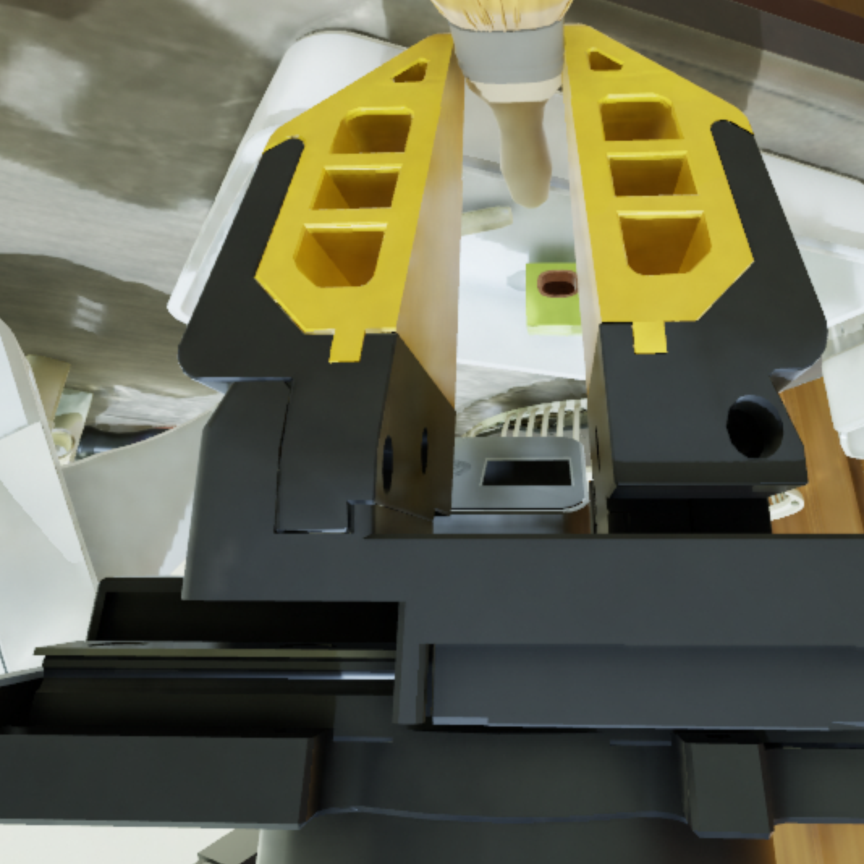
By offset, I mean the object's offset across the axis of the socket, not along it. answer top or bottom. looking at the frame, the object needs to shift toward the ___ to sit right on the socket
bottom
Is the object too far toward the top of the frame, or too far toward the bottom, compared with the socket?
Too far toward the top
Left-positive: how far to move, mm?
-8 mm
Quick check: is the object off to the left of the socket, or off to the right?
It's off to the left.
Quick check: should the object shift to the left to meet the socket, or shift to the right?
It should shift to the right.
